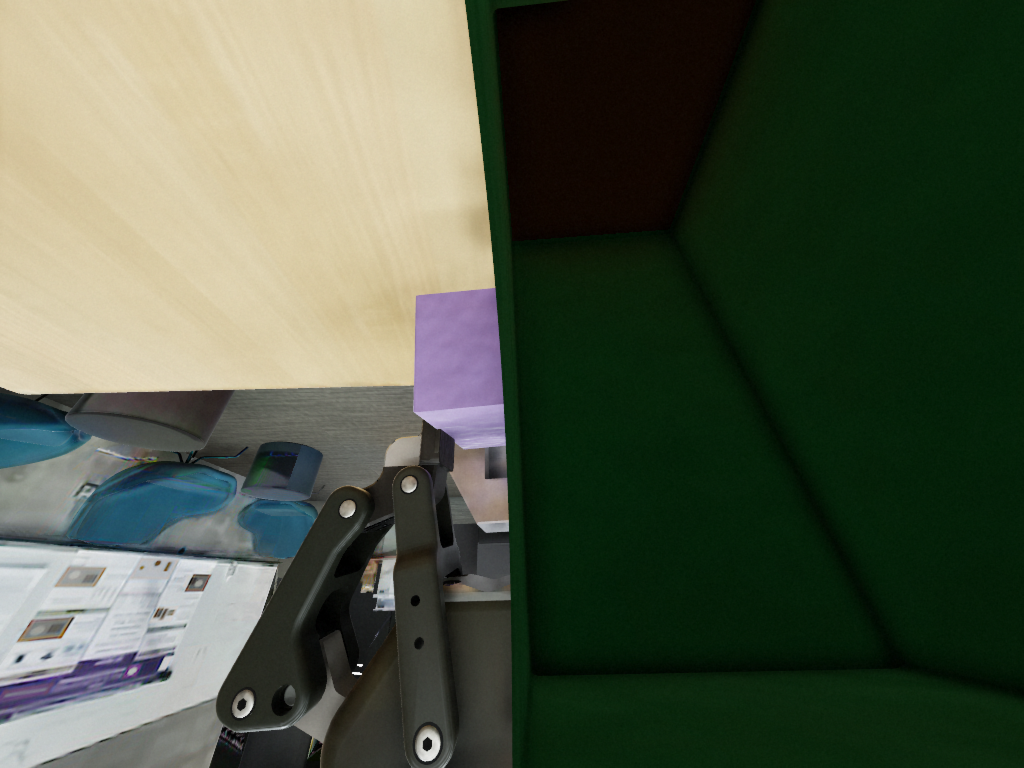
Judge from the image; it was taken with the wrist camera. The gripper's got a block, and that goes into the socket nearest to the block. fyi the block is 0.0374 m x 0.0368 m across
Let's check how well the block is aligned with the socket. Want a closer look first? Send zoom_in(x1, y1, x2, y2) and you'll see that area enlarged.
zoom_in(310, 260, 670, 620)
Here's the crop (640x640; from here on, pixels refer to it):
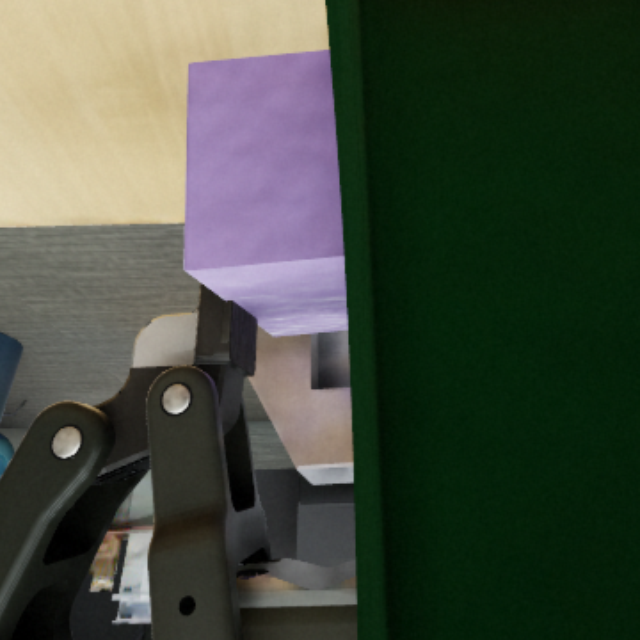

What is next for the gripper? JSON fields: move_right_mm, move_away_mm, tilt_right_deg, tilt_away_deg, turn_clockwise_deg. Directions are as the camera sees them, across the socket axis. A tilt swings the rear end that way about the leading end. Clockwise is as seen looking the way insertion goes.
{"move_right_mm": 9.4, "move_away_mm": -15.2, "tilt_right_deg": 0, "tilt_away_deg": 13, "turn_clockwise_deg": 2}

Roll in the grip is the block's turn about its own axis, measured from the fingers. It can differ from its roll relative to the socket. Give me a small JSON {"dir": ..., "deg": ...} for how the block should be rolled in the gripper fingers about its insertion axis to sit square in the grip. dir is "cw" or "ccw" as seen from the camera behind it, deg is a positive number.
{"dir": "cw", "deg": 3}
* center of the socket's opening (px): (376, 318)
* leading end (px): (333, 266)
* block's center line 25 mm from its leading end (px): (325, 240)
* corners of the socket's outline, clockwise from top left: (310, 264), (434, 255), (451, 380), (310, 389)
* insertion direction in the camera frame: [0.07, 0.54, 0.84]
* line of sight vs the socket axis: 23°
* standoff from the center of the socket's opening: 8 mm
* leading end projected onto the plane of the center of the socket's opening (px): (336, 278)
